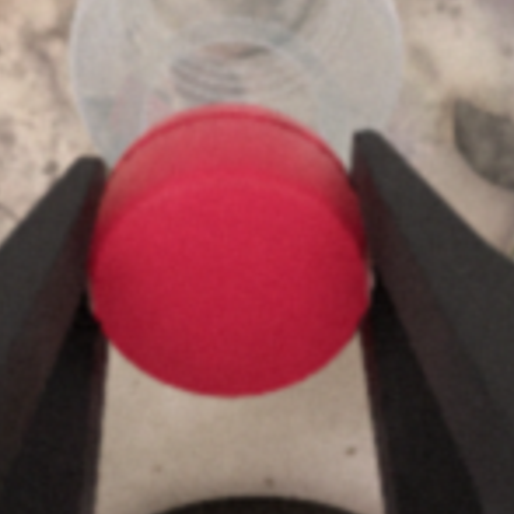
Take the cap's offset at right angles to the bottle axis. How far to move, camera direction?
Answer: 5 mm toward the camera.
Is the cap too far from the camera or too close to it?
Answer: Too far from the camera, by 5 mm.
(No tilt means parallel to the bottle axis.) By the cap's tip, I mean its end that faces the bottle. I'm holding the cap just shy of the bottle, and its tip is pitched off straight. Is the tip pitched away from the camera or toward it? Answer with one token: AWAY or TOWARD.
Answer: TOWARD
